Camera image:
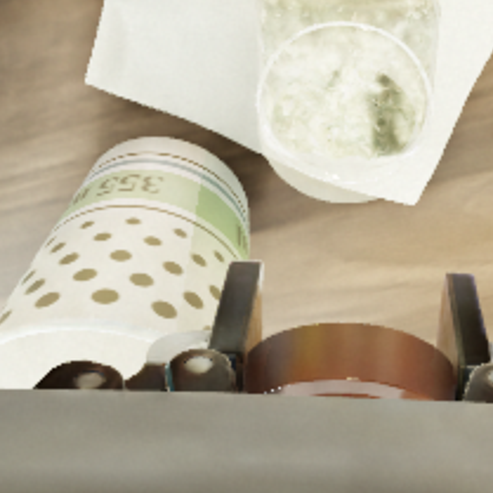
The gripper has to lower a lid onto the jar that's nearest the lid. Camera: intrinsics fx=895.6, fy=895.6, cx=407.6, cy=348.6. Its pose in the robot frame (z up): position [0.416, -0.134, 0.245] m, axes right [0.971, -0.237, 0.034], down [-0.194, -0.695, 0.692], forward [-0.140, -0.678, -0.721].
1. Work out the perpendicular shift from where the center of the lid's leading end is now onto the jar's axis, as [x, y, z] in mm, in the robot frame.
[8.1, 33.0, 0.0]
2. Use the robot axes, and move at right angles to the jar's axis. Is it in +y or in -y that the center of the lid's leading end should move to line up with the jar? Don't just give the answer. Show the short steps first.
Move right ≈ -2.2 mm, along [0.95, -0.30, 0.00]
Move away from the camera ≈ -34.0 mm, along [-0.30, -0.95, 0.00]
y: -2.2 × -0.3 + -34.0 × -0.95 = 33.0 mm
Answer: +y
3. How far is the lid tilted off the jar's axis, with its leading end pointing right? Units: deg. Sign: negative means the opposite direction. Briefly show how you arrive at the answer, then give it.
Leading end at (349, 378)
10 mm back along its center line: (347, 420)
If it were straight, that would be at (348, 413)
The difference has a component of 1.3 px left
At about 4.92 px/mm, that's 1.3 / 4.92 = 0.3 mm
Its back end leans asin(0.3 / 10) = 2° that way, so its leading end points right
Answer: 2
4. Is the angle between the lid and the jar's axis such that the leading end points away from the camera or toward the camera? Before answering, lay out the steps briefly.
Leading end at (349, 378)
10 mm back along its center line: (347, 420)
If it were straight, that would be at (348, 413)
The difference has a component of 8.7 px away from the camera
At about 3.29 px/mm, that's 8.7 / 3.29 = 2.6 mm
Its back end leans asin(2.6 / 10) = 15° that way, so its leading end points toward the camera
Answer: Toward
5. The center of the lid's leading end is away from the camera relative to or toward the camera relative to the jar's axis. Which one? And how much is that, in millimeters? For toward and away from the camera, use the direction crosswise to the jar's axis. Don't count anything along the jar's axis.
Away, 34.0 mm
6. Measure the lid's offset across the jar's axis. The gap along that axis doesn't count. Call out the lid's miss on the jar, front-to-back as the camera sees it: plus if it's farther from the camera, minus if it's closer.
+34.0 mm
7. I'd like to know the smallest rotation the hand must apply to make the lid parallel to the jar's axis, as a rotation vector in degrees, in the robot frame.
[-14, 6, 0]
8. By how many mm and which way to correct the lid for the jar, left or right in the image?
2.2 mm left
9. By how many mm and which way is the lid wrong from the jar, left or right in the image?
2.2 mm right
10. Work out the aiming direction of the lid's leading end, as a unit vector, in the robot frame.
[0.10, 0.25, -0.96]
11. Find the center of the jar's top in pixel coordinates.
(345, 131)
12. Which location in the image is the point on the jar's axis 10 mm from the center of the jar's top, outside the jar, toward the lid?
(344, 155)
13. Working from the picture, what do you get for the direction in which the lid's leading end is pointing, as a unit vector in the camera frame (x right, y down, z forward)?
[0.01, -0.86, 0.51]
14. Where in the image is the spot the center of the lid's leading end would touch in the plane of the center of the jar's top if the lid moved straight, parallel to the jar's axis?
(351, 255)
